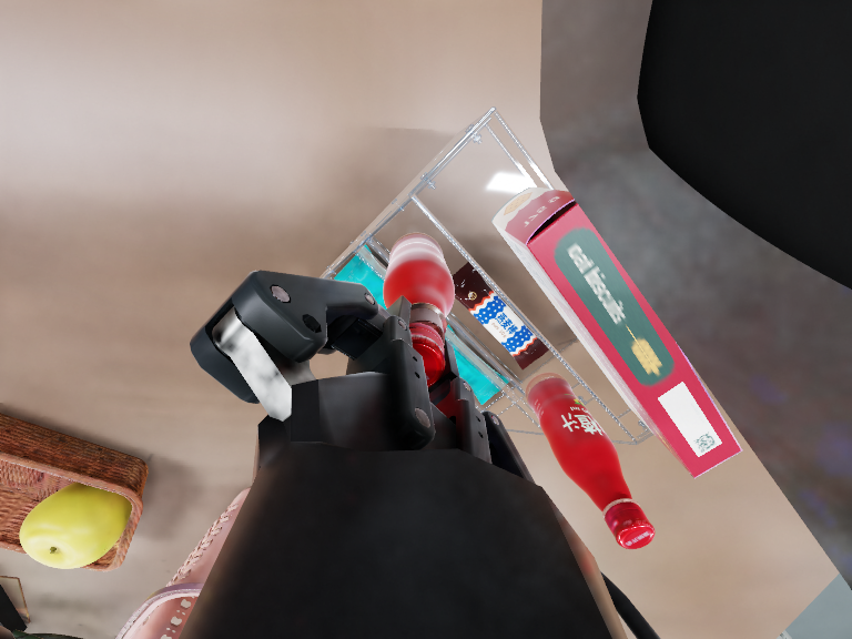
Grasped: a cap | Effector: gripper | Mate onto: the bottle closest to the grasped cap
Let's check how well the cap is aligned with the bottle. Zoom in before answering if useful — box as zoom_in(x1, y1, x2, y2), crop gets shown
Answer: zoom_in(350, 300, 470, 420)
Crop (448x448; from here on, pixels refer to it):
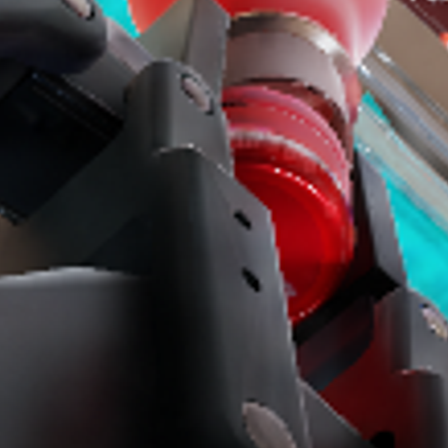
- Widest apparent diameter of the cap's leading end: 208 px
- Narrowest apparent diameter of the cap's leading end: 183 px
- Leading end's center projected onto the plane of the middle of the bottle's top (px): [243, 153]
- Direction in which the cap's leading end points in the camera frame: [-0.01, -0.39, 0.92]
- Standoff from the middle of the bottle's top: 7 mm
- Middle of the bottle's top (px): [270, 152]
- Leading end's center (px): [244, 178]
